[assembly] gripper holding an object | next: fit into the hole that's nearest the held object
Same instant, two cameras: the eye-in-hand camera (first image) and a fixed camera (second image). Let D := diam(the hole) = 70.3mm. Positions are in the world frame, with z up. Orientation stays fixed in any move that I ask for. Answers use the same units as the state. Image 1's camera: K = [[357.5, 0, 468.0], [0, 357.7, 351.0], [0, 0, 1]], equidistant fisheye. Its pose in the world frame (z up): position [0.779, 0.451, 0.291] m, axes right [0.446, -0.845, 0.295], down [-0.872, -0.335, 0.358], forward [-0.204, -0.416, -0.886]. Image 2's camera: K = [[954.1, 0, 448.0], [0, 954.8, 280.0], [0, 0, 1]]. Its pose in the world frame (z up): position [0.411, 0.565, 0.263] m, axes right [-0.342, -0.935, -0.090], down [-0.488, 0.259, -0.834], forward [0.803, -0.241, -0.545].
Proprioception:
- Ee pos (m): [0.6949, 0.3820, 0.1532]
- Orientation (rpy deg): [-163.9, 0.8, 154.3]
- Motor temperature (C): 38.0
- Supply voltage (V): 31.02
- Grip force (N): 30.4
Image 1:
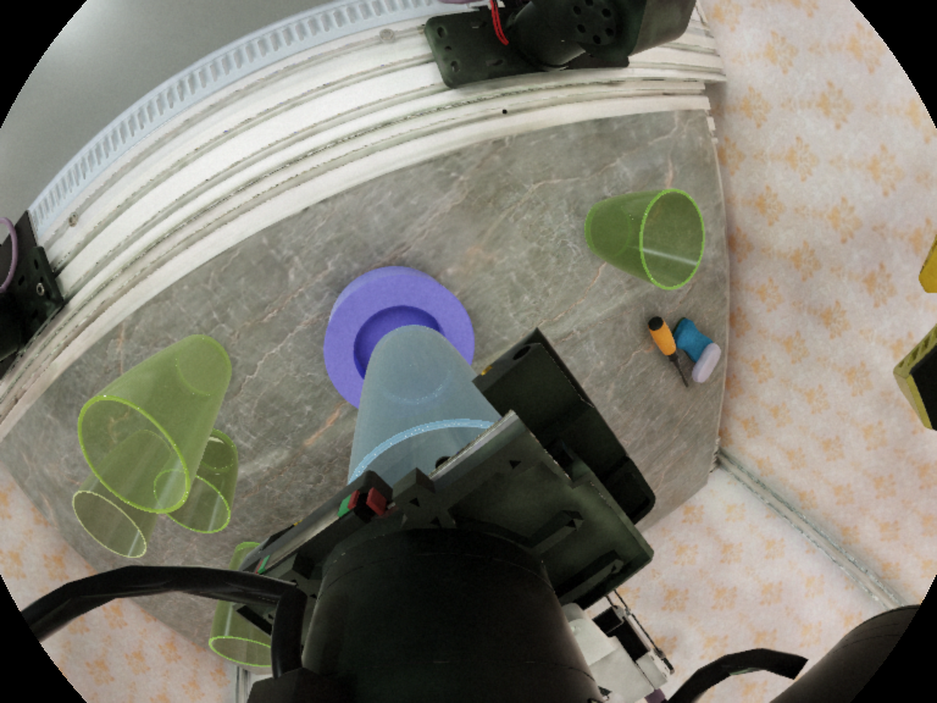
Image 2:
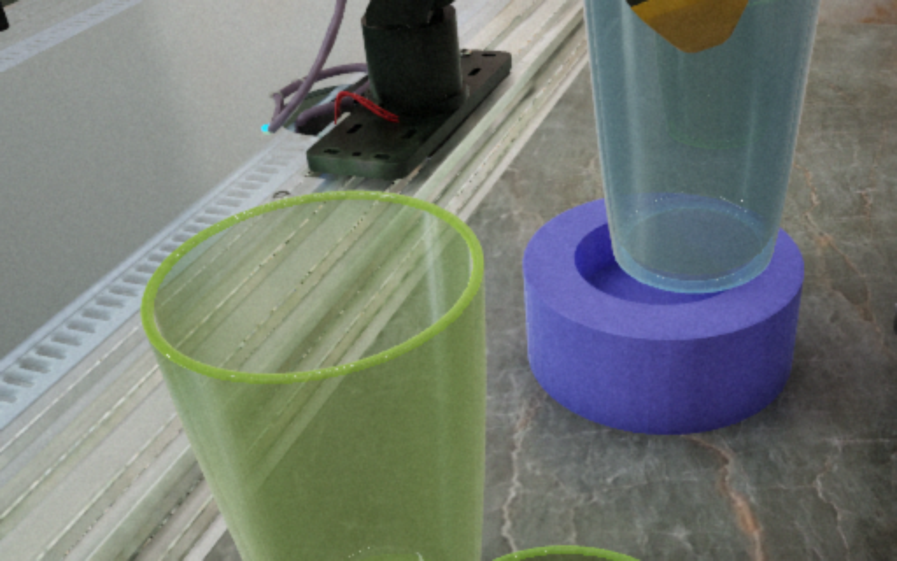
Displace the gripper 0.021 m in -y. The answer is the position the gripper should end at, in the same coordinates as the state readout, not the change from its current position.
[0.6949, 0.3610, 0.1532]
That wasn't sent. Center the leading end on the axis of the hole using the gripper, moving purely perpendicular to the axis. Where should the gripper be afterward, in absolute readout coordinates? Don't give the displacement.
[0.7004, 0.3935, 0.1532]
